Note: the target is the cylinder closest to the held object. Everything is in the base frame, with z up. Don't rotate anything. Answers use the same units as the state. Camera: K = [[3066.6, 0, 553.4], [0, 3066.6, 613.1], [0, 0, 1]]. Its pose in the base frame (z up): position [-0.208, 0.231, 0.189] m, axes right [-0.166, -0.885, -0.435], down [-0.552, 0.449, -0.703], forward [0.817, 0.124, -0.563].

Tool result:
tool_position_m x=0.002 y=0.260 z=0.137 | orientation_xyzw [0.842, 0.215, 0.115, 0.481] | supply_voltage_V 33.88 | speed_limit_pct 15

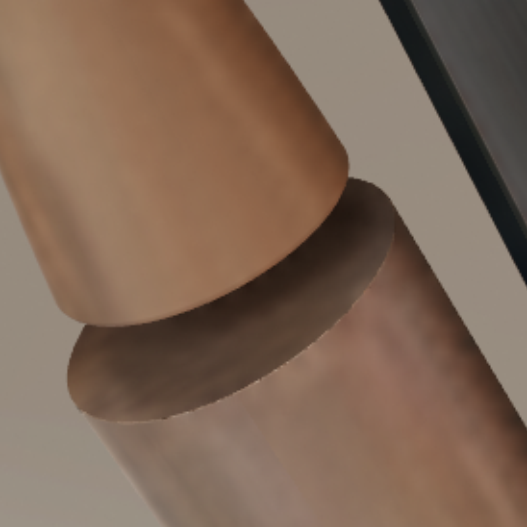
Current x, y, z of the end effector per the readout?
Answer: x=0.002 y=0.260 z=0.137
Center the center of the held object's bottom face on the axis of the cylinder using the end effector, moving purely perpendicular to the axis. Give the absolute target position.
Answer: x=0.004 y=0.261 z=0.137
